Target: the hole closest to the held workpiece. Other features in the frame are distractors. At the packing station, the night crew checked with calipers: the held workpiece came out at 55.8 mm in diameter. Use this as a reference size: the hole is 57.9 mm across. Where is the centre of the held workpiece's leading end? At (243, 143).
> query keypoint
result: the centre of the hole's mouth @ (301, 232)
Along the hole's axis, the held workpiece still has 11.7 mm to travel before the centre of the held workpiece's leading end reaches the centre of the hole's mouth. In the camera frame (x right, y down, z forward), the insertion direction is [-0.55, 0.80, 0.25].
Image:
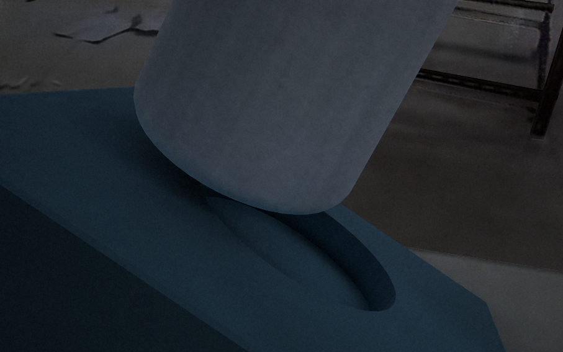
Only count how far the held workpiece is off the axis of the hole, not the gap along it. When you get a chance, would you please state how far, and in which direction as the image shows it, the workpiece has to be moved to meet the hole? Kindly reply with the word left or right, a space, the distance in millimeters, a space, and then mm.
right 24 mm
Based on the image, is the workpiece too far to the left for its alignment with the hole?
Yes
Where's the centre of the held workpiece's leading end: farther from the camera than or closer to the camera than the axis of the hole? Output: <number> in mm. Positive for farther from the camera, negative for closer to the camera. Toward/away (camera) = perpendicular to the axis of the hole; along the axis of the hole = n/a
-2
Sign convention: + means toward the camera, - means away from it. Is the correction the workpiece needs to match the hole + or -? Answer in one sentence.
The correction is -.
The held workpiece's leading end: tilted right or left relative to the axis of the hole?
right
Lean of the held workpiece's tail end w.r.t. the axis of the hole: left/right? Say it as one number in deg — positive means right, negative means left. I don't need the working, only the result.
-3
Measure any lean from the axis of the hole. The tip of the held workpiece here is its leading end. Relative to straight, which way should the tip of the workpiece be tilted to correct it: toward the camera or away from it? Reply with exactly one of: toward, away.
toward
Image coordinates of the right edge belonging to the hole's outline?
(395, 293)
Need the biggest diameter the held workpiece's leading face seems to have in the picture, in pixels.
224 px
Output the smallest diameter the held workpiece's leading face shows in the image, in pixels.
104 px
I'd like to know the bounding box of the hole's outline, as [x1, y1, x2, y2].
[200, 166, 395, 311]
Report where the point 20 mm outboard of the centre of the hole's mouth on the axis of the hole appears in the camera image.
(345, 168)
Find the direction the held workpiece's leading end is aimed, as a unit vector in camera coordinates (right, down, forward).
[-0.47, 0.74, 0.48]
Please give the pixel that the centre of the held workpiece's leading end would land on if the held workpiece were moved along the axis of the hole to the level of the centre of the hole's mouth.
(219, 182)
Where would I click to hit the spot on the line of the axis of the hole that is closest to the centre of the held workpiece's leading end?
(327, 195)
